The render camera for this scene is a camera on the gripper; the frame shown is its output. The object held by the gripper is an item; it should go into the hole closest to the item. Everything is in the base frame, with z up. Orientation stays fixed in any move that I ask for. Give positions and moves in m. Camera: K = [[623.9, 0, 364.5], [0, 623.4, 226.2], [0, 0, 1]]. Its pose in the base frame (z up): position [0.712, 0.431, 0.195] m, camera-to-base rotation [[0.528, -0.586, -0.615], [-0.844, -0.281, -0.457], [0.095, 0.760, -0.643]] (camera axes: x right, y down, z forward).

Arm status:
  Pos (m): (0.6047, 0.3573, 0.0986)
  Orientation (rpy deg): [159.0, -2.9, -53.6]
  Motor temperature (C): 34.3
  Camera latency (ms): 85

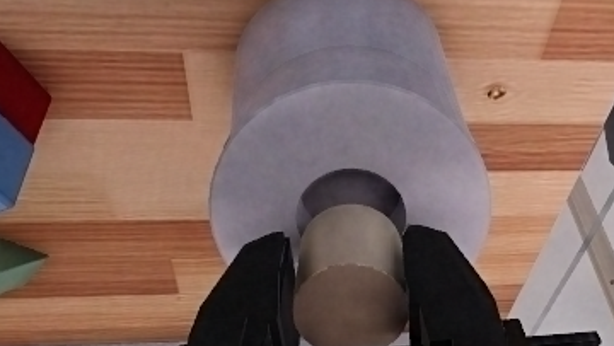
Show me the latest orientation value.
[159.0, -2.9, -53.6]
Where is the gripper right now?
(0.6047, 0.3573, 0.0986)
